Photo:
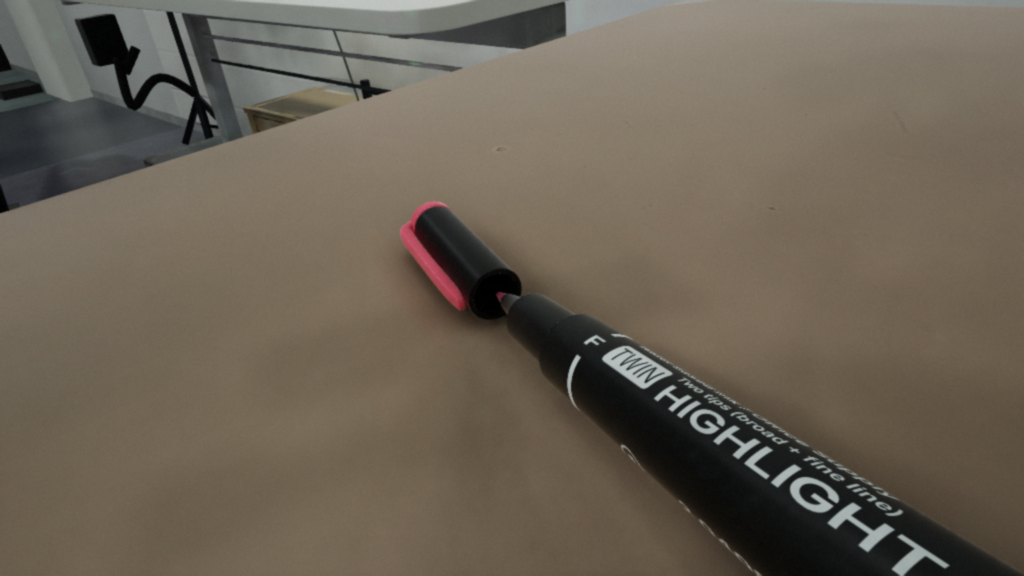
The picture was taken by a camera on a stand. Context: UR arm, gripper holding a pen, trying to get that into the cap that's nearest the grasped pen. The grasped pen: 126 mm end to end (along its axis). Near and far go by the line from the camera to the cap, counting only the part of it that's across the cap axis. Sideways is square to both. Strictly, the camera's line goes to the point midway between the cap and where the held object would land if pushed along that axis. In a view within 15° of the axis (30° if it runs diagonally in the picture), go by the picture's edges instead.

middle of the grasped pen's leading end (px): (497, 293)
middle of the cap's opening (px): (496, 295)
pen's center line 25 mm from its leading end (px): (556, 337)
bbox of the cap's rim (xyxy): [473, 273, 517, 315]
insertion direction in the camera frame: [-0.42, -0.45, 0.79]
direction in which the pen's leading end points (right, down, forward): [-0.35, -0.24, 0.91]
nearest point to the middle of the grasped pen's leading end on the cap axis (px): (501, 301)
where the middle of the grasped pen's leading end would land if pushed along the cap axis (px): (492, 287)
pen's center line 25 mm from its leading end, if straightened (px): (567, 372)
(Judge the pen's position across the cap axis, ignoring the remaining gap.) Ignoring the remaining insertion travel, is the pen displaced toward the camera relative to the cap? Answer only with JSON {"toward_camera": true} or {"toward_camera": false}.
{"toward_camera": true}
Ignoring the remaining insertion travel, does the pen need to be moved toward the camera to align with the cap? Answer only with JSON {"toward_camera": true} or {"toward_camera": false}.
{"toward_camera": false}
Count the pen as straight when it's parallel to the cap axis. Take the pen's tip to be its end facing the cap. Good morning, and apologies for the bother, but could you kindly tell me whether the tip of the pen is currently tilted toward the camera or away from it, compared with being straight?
Away
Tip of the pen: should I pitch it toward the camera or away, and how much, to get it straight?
Toward, 14°
